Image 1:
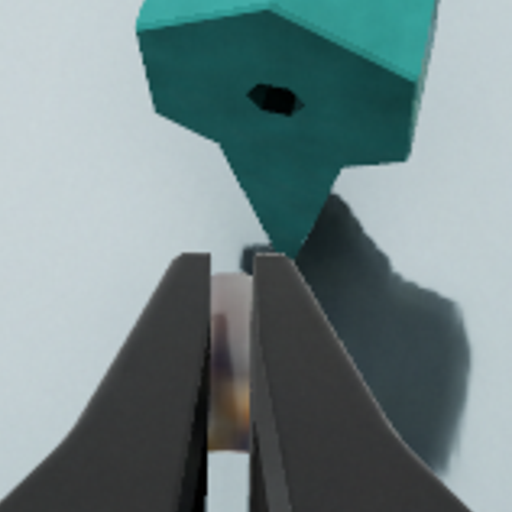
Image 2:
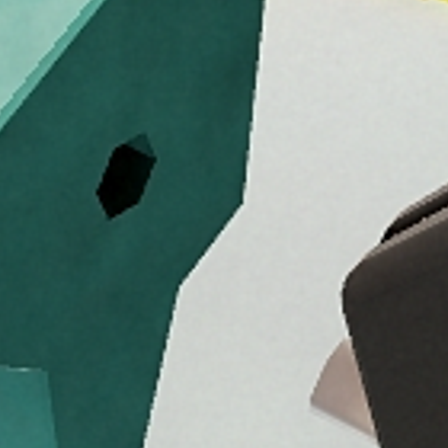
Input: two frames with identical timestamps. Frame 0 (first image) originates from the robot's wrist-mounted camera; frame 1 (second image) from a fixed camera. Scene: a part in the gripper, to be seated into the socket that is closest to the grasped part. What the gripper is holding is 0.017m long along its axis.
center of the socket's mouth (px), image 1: (275, 100)
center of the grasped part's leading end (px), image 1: (232, 277)
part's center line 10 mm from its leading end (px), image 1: (229, 380)
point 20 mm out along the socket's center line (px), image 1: (219, 286)
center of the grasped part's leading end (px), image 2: (326, 374)
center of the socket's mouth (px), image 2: (126, 176)
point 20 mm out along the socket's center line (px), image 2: (395, 302)
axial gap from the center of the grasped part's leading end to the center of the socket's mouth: 16 mm
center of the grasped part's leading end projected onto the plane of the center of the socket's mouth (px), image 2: (116, 270)
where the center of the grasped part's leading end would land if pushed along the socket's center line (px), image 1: (274, 133)
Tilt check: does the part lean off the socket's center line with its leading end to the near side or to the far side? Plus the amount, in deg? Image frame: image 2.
17° to the near side
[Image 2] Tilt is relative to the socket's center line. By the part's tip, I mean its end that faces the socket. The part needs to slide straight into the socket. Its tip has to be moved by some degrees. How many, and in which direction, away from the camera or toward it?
17 degrees, away from the camera.
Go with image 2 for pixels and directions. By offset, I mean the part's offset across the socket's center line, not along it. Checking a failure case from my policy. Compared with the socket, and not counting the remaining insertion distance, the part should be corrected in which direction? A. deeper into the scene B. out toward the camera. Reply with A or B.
B
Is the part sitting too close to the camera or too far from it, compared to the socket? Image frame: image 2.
Too far
